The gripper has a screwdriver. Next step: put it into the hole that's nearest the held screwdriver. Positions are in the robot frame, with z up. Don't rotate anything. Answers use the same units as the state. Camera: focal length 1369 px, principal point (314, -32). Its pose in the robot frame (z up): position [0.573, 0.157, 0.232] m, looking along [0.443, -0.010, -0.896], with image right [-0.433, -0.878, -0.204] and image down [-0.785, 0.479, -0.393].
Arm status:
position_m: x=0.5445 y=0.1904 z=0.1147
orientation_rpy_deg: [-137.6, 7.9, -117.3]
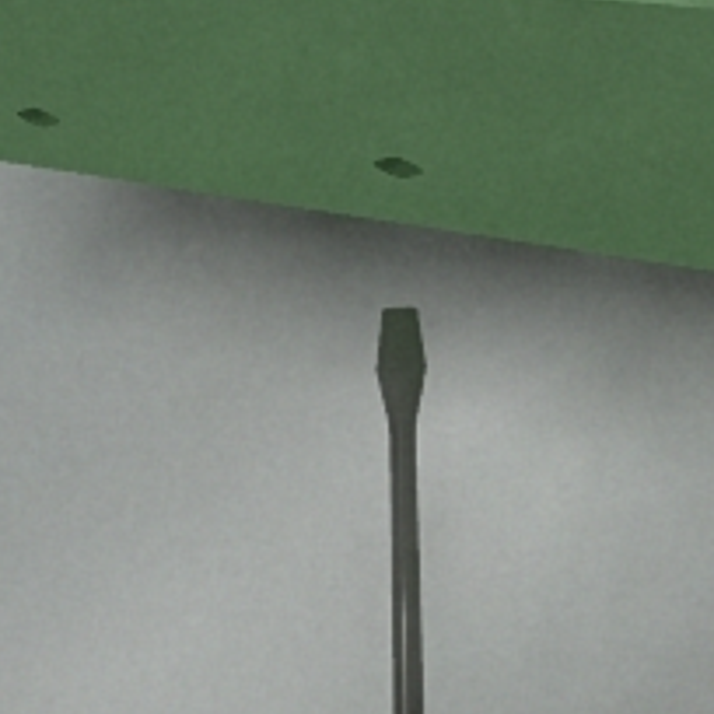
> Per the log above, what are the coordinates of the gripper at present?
x=0.5445 y=0.1904 z=0.1147
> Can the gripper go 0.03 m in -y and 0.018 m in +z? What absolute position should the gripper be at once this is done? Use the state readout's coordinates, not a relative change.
x=0.5445 y=0.1604 z=0.1327
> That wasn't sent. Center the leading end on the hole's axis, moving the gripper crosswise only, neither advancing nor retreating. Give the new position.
x=0.5491 y=0.1938 z=0.1168
